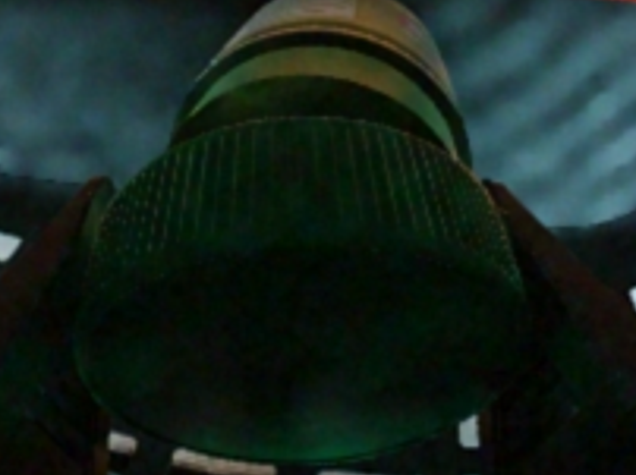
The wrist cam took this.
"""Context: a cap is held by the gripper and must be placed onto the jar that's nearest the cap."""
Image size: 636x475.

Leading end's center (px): (299, 283)
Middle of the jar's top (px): (308, 228)
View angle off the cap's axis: 52°
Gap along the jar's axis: 15.2 mm
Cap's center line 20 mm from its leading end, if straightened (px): (280, 373)
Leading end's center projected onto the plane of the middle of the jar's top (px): (310, 232)
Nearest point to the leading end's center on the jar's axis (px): (297, 279)
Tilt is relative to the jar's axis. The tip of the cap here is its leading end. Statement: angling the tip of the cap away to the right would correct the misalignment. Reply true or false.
true
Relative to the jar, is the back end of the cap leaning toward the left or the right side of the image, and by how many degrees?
Toward the right side, 11 degrees
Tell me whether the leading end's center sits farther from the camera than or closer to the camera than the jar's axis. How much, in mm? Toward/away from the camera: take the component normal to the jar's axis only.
Farther, 0.7 mm
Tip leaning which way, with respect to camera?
Toward the camera.
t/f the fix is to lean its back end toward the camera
true
